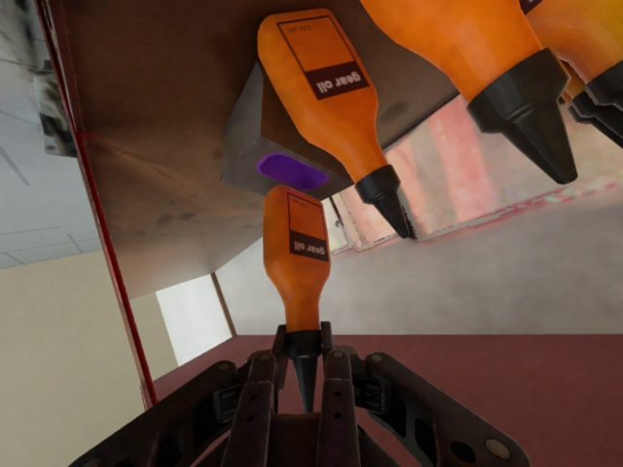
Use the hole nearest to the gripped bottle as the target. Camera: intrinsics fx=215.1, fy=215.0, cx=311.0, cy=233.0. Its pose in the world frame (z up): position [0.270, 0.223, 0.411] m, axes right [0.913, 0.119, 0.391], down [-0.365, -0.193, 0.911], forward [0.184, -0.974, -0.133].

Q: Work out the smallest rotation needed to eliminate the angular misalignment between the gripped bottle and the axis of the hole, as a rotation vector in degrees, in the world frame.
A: [12, -2, 5]
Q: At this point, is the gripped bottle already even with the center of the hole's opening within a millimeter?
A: no
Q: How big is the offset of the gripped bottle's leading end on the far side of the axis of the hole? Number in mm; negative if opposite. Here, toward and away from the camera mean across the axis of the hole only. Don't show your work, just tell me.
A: 24
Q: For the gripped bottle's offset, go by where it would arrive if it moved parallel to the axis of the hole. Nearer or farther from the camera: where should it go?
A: nearer
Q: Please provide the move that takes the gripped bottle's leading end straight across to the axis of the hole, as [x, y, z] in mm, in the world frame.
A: [-0.3, 24.3, -2.8]
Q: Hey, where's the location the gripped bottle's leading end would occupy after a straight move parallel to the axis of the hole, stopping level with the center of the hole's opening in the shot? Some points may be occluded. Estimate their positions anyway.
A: [294, 188]
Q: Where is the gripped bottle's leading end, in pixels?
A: [294, 200]
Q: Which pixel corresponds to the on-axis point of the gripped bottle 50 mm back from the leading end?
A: [297, 247]
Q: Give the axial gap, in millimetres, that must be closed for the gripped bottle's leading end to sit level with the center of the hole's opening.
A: 13 mm
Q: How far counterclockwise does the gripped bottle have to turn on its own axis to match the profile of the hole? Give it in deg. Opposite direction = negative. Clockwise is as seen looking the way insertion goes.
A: -2
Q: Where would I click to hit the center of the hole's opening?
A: [294, 174]
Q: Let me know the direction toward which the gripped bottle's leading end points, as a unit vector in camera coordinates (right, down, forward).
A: [-0.09, -0.86, 0.50]
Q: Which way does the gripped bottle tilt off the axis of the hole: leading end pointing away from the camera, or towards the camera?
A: away
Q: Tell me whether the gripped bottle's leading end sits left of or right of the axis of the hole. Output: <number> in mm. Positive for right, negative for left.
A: 0
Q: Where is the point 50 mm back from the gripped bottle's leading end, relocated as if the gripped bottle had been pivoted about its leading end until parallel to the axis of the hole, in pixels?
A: [294, 251]
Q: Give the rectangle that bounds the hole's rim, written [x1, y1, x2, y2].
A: [259, 155, 326, 188]
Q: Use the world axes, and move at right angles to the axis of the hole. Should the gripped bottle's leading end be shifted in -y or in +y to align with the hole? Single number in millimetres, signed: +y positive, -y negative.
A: 24
